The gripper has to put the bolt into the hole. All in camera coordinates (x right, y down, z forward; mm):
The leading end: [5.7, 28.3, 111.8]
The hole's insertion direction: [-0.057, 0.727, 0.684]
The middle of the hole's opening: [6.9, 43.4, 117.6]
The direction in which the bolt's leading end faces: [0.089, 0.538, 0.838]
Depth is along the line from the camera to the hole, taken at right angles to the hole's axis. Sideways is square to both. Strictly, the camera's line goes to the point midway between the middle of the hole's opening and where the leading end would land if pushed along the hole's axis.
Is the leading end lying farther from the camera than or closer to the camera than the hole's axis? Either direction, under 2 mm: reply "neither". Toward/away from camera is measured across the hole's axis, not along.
farther
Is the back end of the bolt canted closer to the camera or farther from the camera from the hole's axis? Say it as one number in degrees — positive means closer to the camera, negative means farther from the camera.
16
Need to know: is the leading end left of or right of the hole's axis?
left
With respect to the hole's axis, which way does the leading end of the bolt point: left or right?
right
